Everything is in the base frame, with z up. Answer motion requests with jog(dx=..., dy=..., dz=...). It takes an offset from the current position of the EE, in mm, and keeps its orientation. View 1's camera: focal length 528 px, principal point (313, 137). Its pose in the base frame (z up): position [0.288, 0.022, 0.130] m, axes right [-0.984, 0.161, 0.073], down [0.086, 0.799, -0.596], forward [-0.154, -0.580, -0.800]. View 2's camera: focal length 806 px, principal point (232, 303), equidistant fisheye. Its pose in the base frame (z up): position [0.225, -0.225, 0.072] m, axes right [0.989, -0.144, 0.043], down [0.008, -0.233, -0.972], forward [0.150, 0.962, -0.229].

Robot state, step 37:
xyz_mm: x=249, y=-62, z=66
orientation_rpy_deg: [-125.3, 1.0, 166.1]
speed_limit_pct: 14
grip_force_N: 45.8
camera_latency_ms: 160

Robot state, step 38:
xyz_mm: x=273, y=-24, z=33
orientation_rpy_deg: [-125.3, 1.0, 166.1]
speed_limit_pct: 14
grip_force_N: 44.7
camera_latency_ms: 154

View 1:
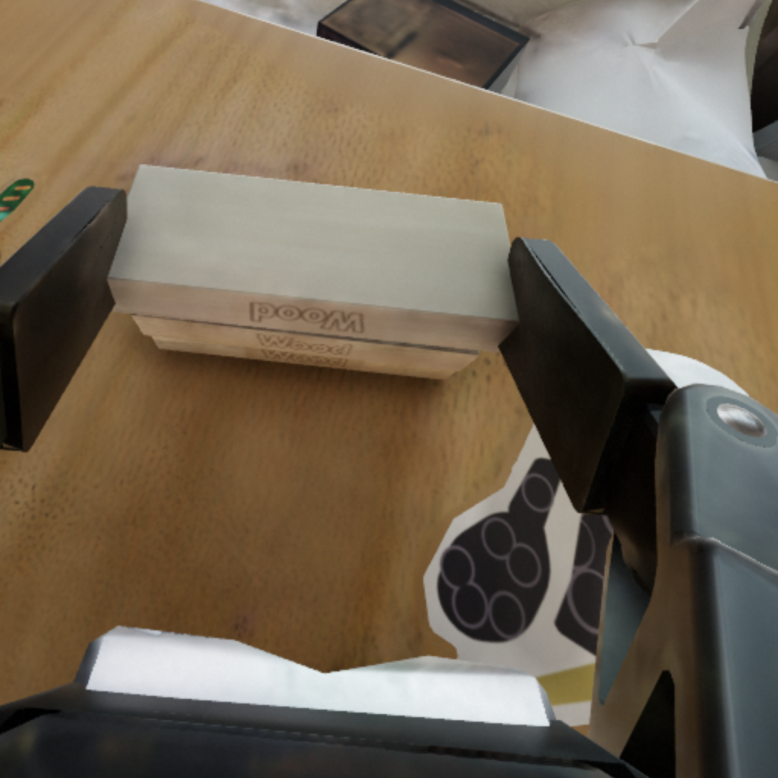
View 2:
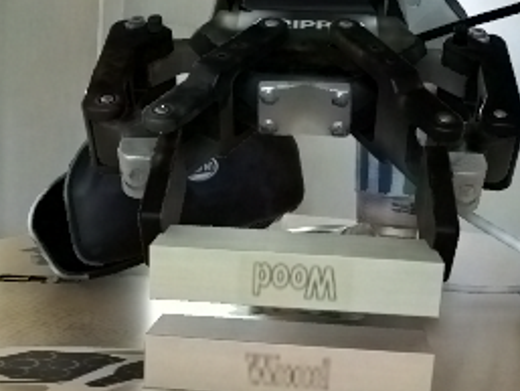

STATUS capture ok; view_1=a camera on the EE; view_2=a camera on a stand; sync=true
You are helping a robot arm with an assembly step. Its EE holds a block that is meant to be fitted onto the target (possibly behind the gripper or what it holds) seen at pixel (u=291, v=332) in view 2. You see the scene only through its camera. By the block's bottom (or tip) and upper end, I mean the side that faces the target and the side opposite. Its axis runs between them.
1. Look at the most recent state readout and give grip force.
44.7 N

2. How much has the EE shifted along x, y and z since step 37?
x=24, y=38, z=-33
